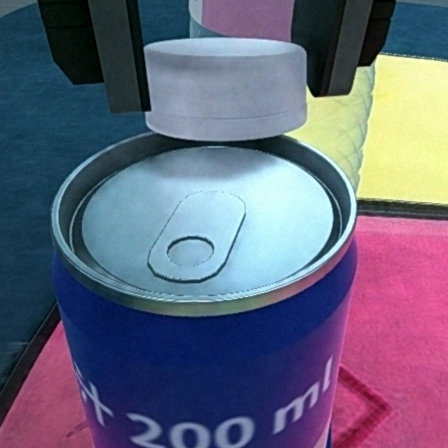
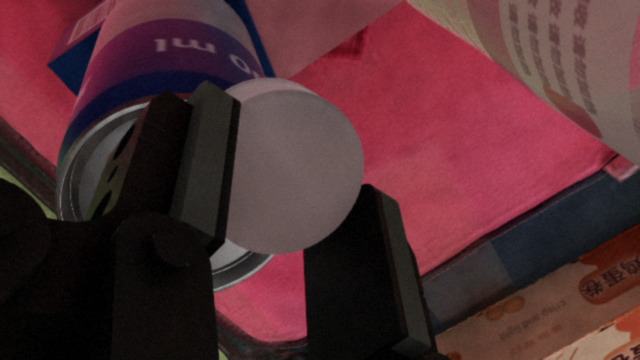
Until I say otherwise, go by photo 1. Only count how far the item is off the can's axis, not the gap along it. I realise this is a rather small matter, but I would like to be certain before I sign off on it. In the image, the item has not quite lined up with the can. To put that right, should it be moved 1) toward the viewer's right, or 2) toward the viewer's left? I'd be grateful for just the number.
2
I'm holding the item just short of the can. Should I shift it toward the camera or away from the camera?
I should shift it toward the camera.
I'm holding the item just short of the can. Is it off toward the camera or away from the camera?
It's off away from the camera.
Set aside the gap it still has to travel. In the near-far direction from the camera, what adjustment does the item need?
Move it nearer the camera.
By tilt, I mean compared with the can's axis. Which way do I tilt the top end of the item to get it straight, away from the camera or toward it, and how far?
Toward the camera, 13 degrees
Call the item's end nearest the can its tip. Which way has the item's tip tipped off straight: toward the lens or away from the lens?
Toward the lens, by 13°.
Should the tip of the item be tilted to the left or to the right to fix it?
The tip should be tilted to the left.
